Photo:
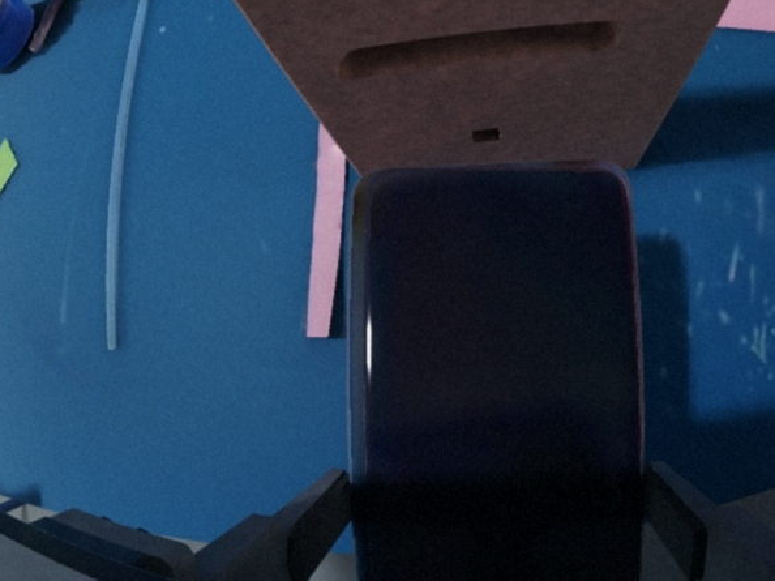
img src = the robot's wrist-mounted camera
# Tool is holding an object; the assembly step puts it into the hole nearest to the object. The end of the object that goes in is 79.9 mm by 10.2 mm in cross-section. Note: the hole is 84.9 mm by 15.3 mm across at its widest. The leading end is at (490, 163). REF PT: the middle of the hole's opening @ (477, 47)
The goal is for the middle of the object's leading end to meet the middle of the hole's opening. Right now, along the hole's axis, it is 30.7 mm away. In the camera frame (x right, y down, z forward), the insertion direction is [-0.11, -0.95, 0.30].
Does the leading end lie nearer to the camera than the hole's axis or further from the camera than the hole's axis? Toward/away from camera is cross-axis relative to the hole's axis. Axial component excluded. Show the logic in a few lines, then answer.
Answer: Leading end at (490, 163), hole at (477, 47)
Gap along the axis ≈ 30.7 mm
Pushed straight in, it lands at (479, 71)
Its miss has a component of 24.0 px further from the camera
Scale that way ≈ 1.84 px/mm
Offset = 24.0 / 1.84 = 13.0 mm
=> further

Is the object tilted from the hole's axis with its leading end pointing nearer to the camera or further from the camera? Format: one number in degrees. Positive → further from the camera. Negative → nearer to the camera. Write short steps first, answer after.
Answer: If it were straight, the object would be seen about 68° from end-on
It's seen about 69° from end-on
Its tail end leans 69 - 68 = 1° further from the camera, so its leading end points nearer to the camera
=> -1

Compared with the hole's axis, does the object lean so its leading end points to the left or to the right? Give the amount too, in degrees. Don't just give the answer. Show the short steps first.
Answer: Leading end at (490, 163)
50 mm back along its center line: (494, 343)
If it were straight, that would be at (511, 342)
The difference has a component of 16.6 px to the left
At about 3.84 px/mm, that's 16.6 / 3.84 = 4.3 mm
Its tail end leans asin(4.3 / 50) = 5° that way, so its leading end points to the right
=> right, 5°
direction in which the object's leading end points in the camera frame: [-0.02, -0.96, 0.29]
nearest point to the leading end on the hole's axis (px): (489, 144)
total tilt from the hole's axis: 5°
